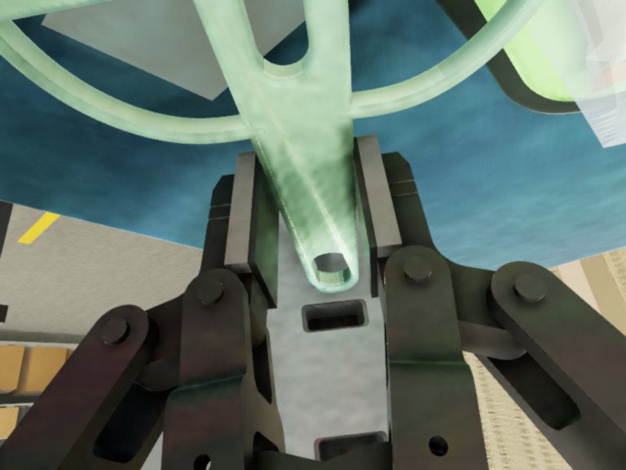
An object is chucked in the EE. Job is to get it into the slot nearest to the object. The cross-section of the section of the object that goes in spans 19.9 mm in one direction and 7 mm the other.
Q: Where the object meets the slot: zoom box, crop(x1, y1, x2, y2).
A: crop(210, 180, 440, 410)
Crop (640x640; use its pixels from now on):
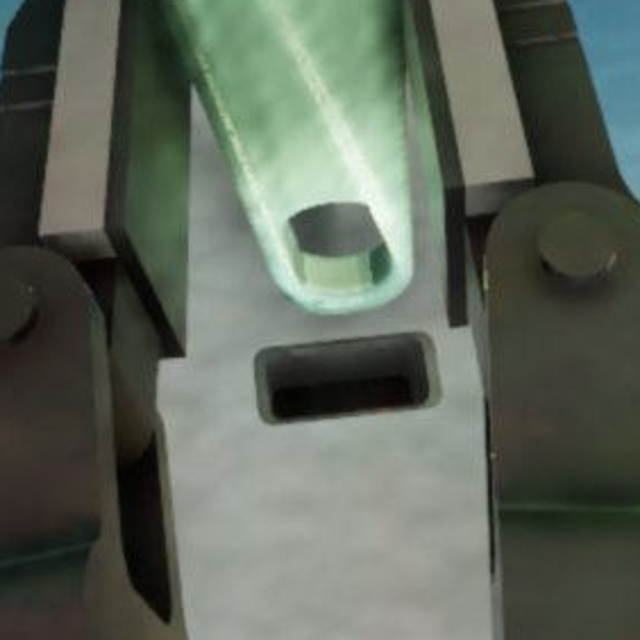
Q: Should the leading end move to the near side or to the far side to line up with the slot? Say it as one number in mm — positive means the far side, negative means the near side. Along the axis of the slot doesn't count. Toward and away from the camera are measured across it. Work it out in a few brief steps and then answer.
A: Leading end at [346, 294], slot at [346, 377]
Gap along the axis ≈ 3.5 mm
Pushed straight in, it lands at [346, 302]
Its miss has a component of 74.8 px to the far side
Scale that way ≈ 6.95 px/mm
Offset = 74.8 / 6.95 = 10.8 mm
So: -10.8
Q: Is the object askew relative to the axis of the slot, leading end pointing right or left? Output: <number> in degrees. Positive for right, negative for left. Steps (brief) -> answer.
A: Leading end at [346, 294]
50 mm back along its center line: [307, 54]
If it were straight, that would be at [359, 143]
The difference has a component of 62.4 px left
At about 9.8 px/mm, that's 62.4 / 9.8 = 6.4 mm
Its back end leans asin(6.4 / 50) = 7° that way, so its leading end points right
So: 7
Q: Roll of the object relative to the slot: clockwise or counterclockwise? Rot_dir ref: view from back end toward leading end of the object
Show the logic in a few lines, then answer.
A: Across its leading end, its midline runs from [309, 298] to [384, 290]
Matched to the slot, that would run from [309, 300] to [384, 289]
So it's rolled about 2° clockwise
So: Clockwise
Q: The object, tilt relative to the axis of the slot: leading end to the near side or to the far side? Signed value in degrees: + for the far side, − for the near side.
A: -12
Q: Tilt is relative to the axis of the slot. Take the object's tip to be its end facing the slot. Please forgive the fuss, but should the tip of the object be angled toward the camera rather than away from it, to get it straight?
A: No
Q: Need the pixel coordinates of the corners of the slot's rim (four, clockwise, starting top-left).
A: [263, 352], [421, 335], [432, 403], [270, 420]
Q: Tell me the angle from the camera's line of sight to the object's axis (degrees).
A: 30 degrees
